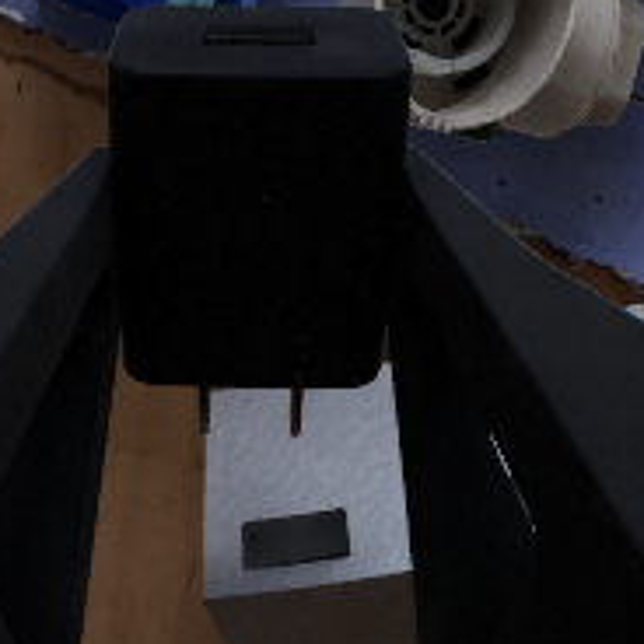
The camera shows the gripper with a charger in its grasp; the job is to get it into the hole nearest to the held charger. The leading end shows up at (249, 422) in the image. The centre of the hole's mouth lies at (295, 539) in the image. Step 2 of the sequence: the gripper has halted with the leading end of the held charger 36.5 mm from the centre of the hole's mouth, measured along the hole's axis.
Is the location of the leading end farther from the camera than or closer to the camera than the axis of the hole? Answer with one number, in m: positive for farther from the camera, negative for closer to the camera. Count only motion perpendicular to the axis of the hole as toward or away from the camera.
-0.0015
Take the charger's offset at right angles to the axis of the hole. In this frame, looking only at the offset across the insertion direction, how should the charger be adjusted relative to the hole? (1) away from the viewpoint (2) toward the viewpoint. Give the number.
1
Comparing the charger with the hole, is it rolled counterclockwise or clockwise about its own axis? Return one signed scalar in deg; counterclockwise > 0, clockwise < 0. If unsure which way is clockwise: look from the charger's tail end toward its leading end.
-2
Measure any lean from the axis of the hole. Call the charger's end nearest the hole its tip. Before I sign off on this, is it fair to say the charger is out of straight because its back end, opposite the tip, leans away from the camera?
Yes
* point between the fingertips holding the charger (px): (255, 187)
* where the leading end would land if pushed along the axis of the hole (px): (293, 547)
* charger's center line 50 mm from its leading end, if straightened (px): (157, 145)
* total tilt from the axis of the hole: 14°
